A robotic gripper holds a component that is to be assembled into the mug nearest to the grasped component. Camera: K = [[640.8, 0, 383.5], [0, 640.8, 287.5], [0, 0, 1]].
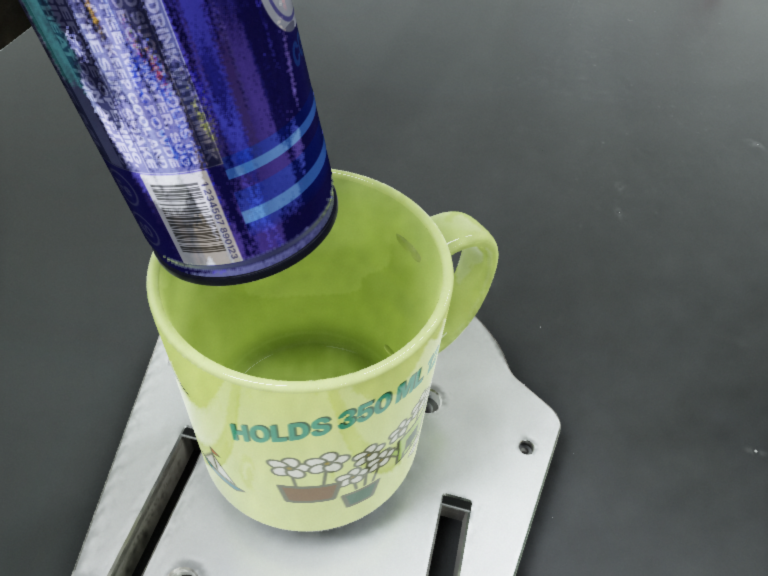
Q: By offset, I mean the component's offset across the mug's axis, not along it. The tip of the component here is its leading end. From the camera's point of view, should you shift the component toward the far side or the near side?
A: The near side

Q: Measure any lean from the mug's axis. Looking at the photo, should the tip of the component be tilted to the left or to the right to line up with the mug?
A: To the left.

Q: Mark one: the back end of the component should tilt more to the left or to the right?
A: right

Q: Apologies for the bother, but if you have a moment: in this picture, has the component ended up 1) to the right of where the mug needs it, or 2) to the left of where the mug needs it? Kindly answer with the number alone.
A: 2

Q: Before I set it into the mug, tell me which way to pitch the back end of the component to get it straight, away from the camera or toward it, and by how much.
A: Toward the camera by 5°

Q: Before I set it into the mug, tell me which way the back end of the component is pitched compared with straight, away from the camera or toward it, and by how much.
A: Away from the camera by 5°

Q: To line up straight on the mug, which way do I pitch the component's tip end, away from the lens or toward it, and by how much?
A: Away from the lens, 5°
